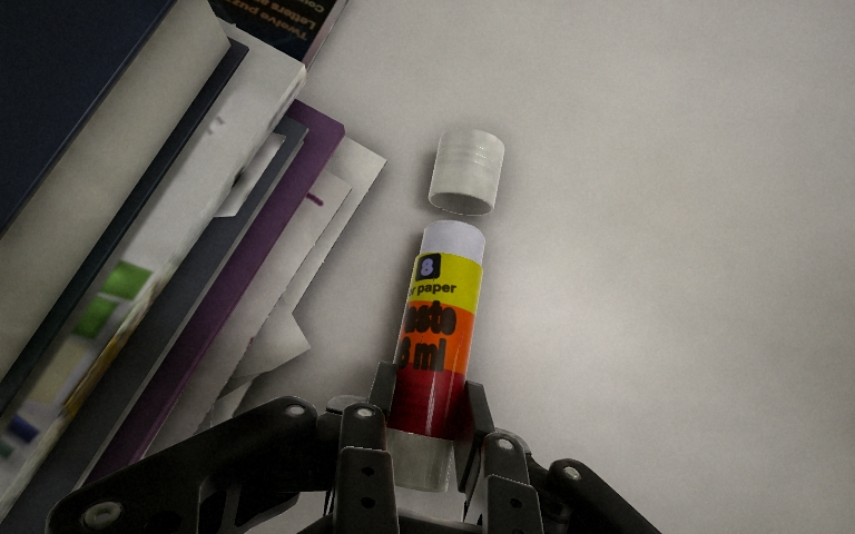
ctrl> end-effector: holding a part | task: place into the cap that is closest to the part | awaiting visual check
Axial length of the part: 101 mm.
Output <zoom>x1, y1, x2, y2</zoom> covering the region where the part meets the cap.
<zoom>300, 160, 650, 510</zoom>
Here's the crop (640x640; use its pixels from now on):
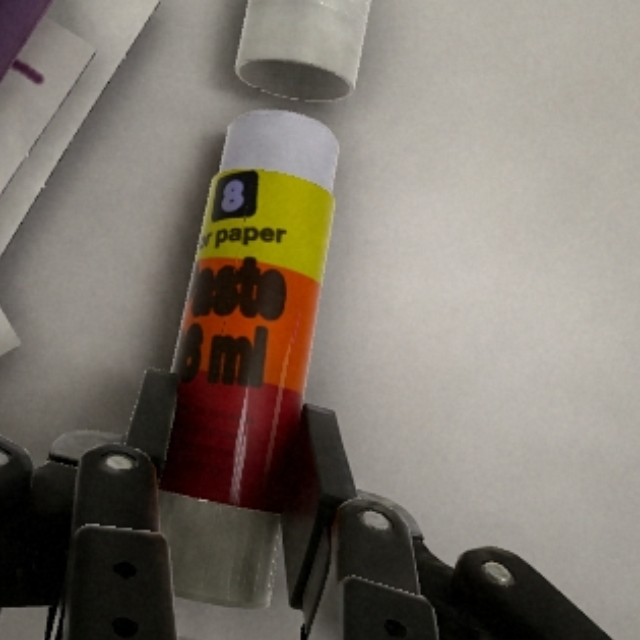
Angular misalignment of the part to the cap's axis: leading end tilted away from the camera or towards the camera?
away
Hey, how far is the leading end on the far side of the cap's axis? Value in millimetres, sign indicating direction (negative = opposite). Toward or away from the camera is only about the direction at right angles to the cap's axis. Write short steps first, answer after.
Leading end at (284, 130), cap at (294, 81)
Gap along the axis ≈ 11.8 mm
Pushed straight in, it lands at (293, 84)
Its miss has a component of 3.1 px away from the camera
Scale that way ≈ 1.32 px/mm
Offset = 3.1 / 1.32 = 2.3 mm
Answer: 2.3
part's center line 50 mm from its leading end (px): (246, 337)
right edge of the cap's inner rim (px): (350, 91)
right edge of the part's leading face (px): (335, 140)
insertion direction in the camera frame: [0.19, -0.97, 0.17]
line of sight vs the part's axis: 67 deg
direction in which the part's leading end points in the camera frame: [0.19, -0.93, 0.31]
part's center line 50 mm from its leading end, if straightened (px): (244, 339)
